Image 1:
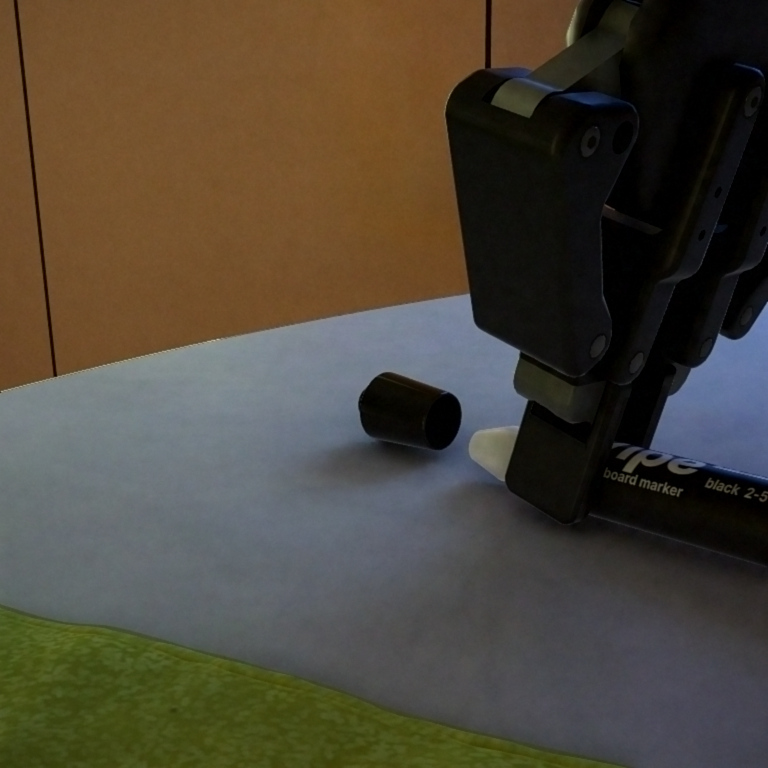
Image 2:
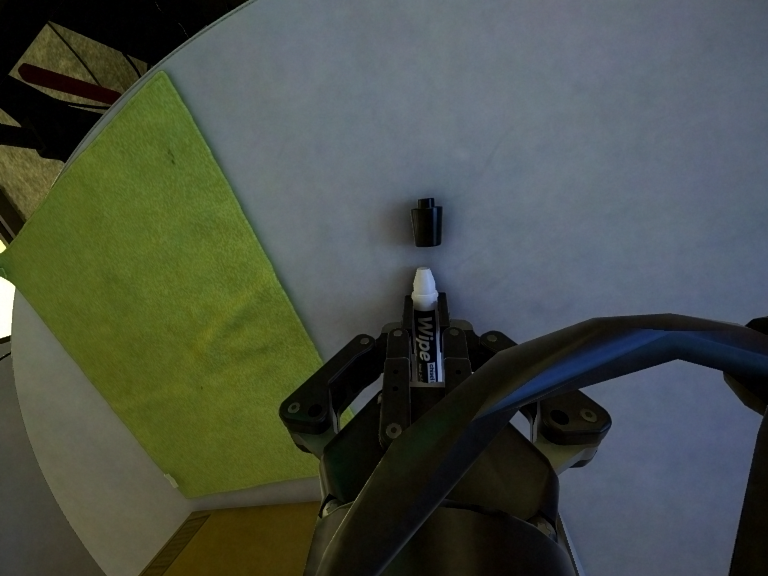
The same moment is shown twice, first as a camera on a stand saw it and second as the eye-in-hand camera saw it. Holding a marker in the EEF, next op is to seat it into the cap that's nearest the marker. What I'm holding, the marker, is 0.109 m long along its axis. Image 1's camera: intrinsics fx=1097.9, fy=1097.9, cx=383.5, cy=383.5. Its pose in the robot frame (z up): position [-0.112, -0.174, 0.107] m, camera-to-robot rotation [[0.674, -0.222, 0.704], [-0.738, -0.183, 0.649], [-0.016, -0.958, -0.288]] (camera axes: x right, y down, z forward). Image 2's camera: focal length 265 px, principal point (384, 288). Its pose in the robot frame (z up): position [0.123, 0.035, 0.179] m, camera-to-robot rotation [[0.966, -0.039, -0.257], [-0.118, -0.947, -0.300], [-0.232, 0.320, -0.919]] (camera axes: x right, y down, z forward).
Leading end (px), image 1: (478, 445)
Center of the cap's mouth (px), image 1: (443, 421)
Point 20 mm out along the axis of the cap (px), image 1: (501, 437)
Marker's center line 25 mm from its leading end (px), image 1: (557, 466)
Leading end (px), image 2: (423, 268)
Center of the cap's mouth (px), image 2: (428, 244)
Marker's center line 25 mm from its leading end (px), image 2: (425, 303)
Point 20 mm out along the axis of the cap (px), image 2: (429, 275)
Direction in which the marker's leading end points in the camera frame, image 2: [-0.09, -0.95, -0.29]
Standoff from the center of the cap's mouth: 15.7 mm
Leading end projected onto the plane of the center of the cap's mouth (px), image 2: (422, 244)
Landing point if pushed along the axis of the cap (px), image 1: (433, 432)

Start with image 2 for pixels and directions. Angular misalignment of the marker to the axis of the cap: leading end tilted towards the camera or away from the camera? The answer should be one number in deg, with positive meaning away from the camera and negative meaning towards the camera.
1.1

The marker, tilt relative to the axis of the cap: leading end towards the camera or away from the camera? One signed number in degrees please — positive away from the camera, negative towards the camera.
1.1

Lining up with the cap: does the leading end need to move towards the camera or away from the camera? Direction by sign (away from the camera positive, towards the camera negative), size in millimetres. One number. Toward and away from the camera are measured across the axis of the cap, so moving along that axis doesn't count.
-2.3

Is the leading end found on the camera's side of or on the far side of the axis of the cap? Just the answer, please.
Far side
